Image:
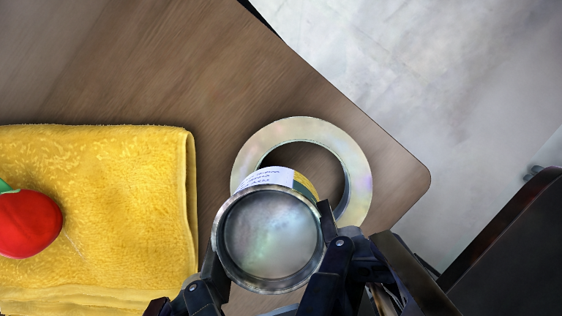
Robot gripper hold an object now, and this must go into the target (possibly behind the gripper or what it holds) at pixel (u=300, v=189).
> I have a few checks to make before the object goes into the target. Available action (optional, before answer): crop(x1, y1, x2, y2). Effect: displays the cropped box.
crop(140, 66, 390, 316)
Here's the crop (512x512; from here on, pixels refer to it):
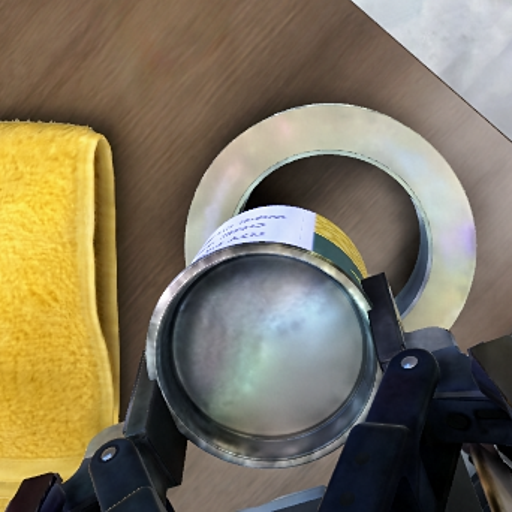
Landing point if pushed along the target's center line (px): (283, 273)
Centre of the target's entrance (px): (328, 252)
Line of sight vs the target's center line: 15°
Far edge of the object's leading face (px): (271, 375)
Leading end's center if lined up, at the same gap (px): (328, 269)
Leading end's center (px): (279, 292)
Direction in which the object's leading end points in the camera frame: [0.06, -0.18, 0.98]
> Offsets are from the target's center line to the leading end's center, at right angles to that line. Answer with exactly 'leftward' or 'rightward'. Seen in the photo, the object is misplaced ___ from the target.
leftward
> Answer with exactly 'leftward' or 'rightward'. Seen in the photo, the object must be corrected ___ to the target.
rightward
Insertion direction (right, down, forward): [0.05, -0.16, 0.98]
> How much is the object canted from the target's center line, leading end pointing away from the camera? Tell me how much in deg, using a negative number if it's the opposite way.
-1
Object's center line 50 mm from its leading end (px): (266, 350)
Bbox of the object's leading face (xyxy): [191, 205, 369, 375]
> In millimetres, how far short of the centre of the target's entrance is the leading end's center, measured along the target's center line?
Hard to tell from nearly end-on: about 2 to 30 mm. A side view would help.
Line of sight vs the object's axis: 20°
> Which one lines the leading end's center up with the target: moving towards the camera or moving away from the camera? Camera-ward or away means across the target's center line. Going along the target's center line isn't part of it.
Towards
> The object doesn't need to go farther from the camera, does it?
No, it doesn't.
